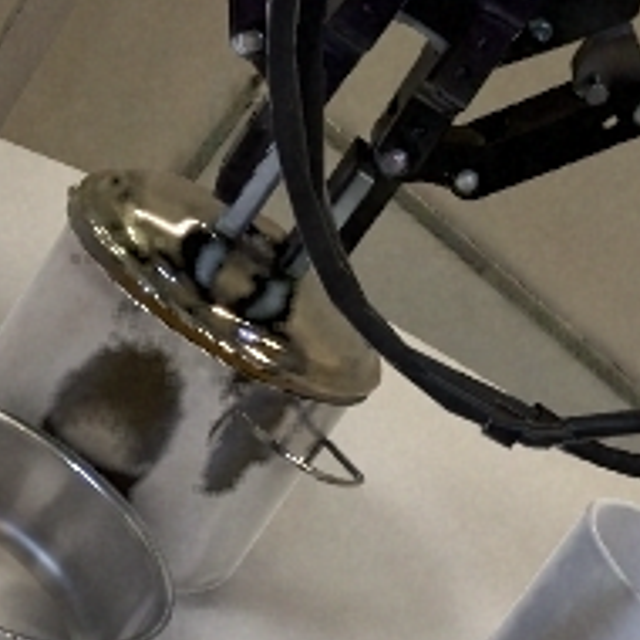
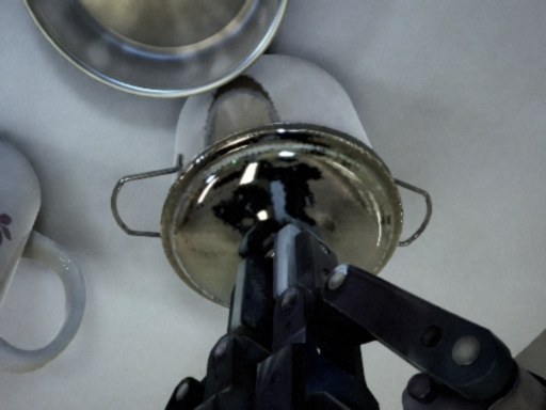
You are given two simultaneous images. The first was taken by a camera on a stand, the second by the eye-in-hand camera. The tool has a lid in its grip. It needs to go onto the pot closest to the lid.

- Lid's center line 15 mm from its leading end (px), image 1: (264, 236)
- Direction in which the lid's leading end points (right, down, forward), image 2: [-0.06, -0.61, 0.79]
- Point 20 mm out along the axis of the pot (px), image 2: (288, 261)
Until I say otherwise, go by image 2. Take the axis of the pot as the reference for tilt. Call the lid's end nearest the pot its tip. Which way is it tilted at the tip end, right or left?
right
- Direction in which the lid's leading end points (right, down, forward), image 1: [-0.57, 0.77, 0.27]
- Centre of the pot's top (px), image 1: (223, 294)
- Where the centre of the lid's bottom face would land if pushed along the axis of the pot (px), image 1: (224, 295)
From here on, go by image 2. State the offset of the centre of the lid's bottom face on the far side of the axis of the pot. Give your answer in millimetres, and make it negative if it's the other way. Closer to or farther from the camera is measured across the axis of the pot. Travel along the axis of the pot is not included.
0.2
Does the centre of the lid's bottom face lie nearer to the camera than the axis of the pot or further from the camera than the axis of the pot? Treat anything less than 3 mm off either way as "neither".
neither
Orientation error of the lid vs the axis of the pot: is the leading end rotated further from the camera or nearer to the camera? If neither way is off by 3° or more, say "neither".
neither
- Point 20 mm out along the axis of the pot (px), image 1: (263, 234)
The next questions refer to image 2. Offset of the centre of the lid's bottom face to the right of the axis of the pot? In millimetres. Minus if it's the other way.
-0.4
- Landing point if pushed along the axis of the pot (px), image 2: (281, 226)
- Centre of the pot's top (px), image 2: (282, 226)
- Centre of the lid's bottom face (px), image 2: (282, 234)
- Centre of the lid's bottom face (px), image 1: (234, 280)
